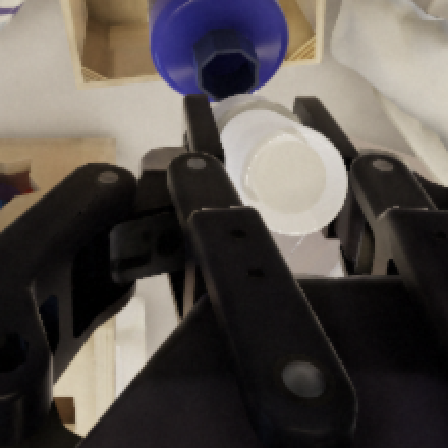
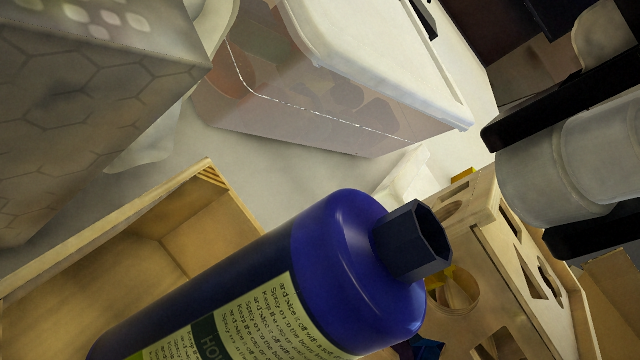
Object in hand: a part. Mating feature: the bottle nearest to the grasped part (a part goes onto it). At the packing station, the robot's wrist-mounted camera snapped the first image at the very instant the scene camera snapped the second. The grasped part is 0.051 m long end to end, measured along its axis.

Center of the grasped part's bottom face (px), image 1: x=246, y=141
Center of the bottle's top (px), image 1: x=228, y=76
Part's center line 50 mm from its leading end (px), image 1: x=294, y=181
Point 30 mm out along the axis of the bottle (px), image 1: x=245, y=133
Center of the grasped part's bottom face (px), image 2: x=531, y=178
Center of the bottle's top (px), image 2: x=432, y=231
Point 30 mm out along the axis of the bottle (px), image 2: x=528, y=183
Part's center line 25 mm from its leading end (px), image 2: x=624, y=148
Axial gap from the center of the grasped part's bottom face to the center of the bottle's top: 31 mm
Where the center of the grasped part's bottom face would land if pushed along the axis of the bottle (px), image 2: x=433, y=227
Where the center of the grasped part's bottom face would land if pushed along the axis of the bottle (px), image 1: x=229, y=81
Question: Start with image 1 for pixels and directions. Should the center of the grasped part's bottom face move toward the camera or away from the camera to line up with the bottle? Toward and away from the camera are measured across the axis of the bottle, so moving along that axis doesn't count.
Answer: Toward
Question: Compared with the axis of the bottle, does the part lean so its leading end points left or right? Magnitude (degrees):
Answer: Left, 8.0°
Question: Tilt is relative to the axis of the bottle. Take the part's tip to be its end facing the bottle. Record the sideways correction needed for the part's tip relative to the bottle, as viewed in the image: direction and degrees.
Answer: Right, 8.0°
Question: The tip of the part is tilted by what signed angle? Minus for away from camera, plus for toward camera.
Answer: -29.8°
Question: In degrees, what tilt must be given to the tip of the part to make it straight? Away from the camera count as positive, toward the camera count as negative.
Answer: -29.8°
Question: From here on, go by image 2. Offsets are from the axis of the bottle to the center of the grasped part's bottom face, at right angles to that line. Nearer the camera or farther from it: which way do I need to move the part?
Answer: Nearer the camera.
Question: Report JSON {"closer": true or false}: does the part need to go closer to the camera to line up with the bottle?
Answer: {"closer": true}
